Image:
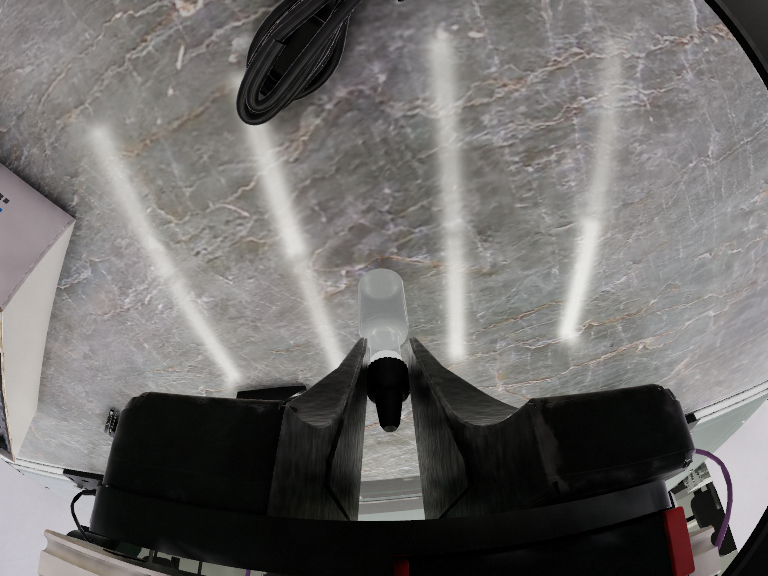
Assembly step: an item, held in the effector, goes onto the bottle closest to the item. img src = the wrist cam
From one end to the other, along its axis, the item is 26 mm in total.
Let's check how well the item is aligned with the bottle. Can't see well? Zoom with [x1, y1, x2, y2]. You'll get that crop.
[290, 310, 440, 460]
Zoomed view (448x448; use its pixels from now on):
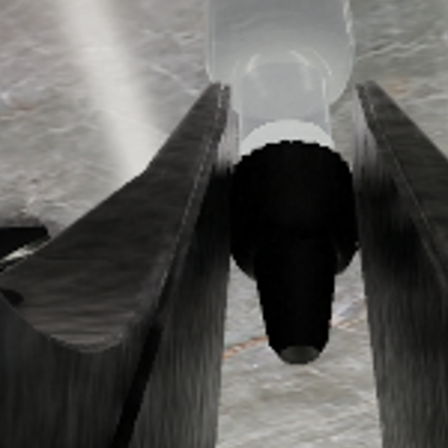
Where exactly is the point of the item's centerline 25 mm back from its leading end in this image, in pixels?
(298, 351)
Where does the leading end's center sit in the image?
(291, 178)
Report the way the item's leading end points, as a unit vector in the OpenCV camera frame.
[-0.03, -0.63, 0.78]
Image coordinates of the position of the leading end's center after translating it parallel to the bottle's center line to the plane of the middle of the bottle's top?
(289, 158)
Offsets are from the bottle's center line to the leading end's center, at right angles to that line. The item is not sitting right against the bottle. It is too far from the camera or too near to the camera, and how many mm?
Too far from the camera, by 1.8 mm.
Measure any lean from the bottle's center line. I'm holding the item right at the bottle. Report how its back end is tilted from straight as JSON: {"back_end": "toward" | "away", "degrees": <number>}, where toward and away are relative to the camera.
{"back_end": "toward", "degrees": 2}
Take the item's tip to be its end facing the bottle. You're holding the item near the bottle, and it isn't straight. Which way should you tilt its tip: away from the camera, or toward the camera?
toward
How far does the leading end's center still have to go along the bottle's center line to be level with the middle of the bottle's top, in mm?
3.3 mm
